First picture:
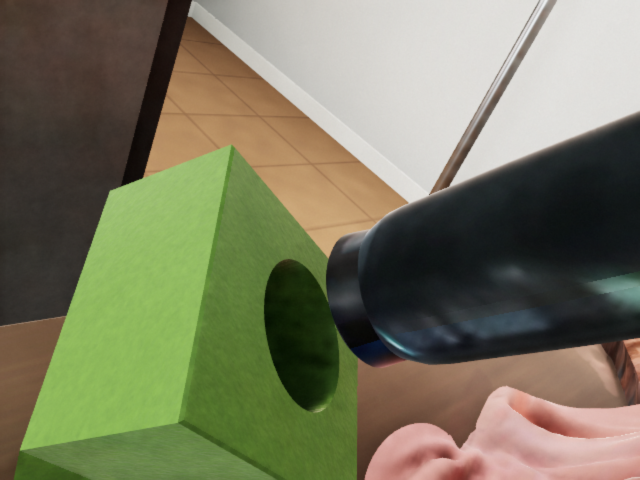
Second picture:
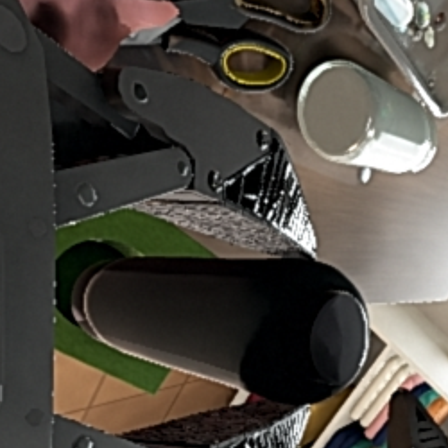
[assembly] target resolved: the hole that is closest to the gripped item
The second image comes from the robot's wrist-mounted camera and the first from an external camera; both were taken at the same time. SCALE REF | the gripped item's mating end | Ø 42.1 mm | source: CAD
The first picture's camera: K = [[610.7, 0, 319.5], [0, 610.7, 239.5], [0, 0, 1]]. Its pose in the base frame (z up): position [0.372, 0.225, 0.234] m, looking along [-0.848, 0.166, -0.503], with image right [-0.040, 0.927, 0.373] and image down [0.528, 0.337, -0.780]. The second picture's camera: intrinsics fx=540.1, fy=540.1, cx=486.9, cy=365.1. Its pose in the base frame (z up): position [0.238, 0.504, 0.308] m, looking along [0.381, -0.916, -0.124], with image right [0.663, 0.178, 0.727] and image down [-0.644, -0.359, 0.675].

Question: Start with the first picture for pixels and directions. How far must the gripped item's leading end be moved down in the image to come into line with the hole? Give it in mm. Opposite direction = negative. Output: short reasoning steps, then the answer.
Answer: Leading end at (366, 299), hole at (305, 333)
Gap along the axis ≈ 19.7 mm
Pushed straight in, it lands at (302, 314)
Its miss has a component of 18.8 px up in the image
Scale that way ≈ 3.56 px/mm
Offset = 18.8 / 3.56 = 5.3 mm
Answer: 5.3

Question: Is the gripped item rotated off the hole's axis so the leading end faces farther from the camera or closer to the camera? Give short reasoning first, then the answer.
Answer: If it were straight, the gripped item would be seen about 70° from end-on
It's seen about 58° from end-on
Its tail end leans 70 - 58 = 12° closer to the camera, so its leading end points farther from the camera
Answer: Farther
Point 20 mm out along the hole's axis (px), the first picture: (370, 318)
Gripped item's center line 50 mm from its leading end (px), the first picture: (548, 250)
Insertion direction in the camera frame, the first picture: [-0.88, 0.26, 0.39]
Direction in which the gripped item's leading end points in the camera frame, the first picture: [-0.78, 0.28, 0.56]
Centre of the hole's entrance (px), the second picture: (107, 287)
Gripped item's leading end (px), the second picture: (119, 302)
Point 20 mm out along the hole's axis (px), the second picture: (121, 289)
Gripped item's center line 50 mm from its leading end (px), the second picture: (188, 313)
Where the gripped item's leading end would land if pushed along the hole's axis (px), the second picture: (105, 298)
